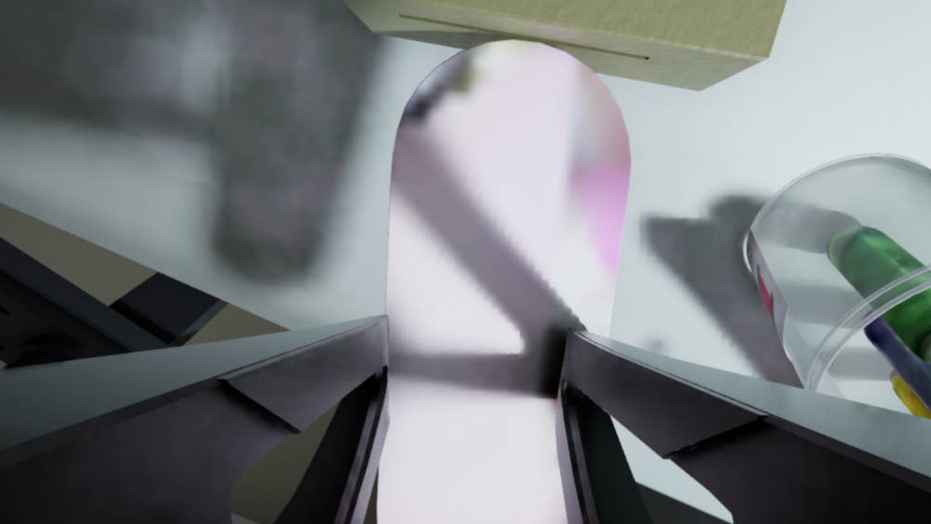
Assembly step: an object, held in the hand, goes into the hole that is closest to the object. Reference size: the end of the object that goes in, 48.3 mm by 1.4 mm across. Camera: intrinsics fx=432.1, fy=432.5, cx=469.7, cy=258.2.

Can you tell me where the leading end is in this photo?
(519, 40)
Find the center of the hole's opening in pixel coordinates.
(519, 36)
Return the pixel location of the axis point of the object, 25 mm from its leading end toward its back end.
(508, 172)
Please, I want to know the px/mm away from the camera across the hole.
1.7
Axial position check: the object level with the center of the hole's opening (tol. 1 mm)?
yes
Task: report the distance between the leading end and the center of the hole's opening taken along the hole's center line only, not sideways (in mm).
1 mm
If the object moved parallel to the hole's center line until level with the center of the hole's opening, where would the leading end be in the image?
(520, 36)
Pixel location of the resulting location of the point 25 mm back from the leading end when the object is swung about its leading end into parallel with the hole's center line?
(493, 170)
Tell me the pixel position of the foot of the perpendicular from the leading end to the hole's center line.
(519, 39)
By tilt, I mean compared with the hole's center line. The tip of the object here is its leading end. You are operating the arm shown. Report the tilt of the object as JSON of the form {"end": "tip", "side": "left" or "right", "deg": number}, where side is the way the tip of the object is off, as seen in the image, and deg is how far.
{"end": "tip", "side": "left", "deg": 7}
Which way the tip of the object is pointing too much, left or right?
It points too much to the left.
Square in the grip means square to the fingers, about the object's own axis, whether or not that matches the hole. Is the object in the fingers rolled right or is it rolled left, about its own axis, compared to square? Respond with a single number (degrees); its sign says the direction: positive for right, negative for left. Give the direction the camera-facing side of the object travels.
-4
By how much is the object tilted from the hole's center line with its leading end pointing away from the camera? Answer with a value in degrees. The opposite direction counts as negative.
+1
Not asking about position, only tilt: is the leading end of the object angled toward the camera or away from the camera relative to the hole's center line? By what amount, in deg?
away, 1°
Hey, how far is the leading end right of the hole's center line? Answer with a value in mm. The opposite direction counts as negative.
0
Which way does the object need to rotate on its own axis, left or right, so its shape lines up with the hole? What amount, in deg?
left, 2°
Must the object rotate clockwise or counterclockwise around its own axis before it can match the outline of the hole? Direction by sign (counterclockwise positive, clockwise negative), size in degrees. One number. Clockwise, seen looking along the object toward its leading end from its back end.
+2
